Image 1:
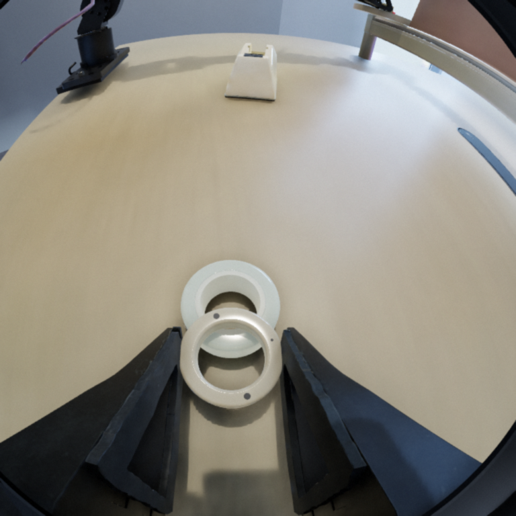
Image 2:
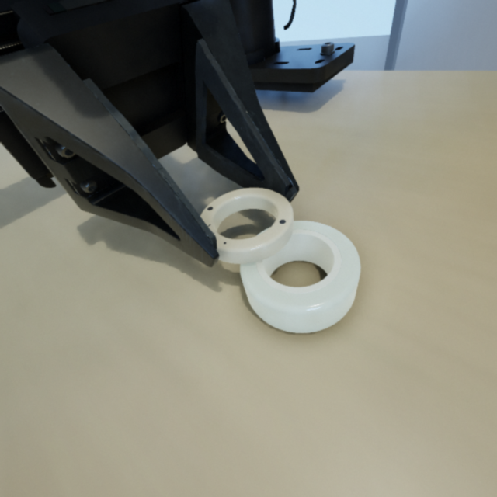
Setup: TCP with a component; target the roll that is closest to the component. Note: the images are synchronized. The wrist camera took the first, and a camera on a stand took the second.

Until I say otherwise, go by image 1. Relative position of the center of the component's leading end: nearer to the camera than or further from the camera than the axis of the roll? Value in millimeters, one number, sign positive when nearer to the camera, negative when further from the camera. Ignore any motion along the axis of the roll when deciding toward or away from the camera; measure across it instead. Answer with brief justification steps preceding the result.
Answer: Image 1: leading end at (231, 359), roll at (230, 300)
Image 2: leading end at (247, 229), roll at (297, 257)
Let g be the gap along the axis, d the offset away from image 1's camera, and s the offset to the right in image 1
s ≈ -1.0 mm
In image 1 it looks -23.3 mm out along the axis: 0.41 g + 0.91 d + 0.01 s = -23.3
In image 2 it looks 12.9 mm out along the axis: 0.65 g - 0.45 d - 0.61 s = 12.9
Solving: g = 0.9 mm, d = -26.0 mm
Answer: +26.0
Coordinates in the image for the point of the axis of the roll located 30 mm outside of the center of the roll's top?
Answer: (228, 263)
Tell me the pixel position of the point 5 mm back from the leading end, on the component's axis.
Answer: (230, 356)
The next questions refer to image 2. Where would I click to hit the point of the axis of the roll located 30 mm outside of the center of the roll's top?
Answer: (293, 190)
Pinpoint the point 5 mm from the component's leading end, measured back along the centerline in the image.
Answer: (245, 220)
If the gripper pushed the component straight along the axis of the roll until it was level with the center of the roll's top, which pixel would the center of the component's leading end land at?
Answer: (247, 230)
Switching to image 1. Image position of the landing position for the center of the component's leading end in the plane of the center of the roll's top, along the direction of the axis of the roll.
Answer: (231, 359)
